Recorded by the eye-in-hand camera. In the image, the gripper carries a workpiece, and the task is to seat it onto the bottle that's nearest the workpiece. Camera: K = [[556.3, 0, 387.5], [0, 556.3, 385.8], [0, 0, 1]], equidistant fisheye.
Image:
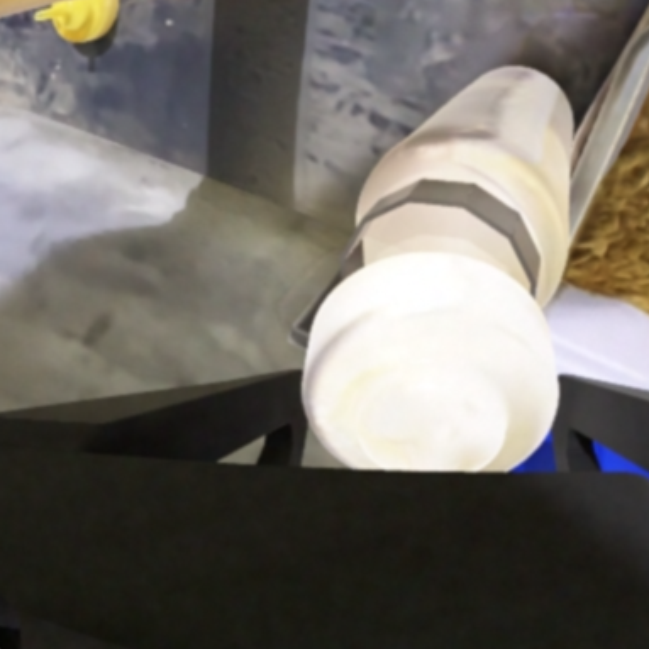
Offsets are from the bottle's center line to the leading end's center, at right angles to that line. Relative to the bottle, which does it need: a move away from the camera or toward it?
toward
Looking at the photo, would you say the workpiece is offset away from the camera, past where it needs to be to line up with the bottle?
Yes
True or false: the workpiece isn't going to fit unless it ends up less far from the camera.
True
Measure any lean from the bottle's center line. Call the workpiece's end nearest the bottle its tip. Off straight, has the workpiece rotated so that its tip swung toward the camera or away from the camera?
Toward the camera
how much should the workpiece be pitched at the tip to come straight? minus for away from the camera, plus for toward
-2°
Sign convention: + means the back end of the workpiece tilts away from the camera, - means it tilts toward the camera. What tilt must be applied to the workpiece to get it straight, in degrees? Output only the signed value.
-2
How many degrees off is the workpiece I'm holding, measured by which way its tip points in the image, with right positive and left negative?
-16°
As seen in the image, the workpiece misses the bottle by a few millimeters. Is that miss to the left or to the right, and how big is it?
To the right, 5 mm
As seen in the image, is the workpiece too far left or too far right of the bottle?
Too far right
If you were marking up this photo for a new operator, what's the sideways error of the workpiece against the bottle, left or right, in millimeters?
Right, 5 mm
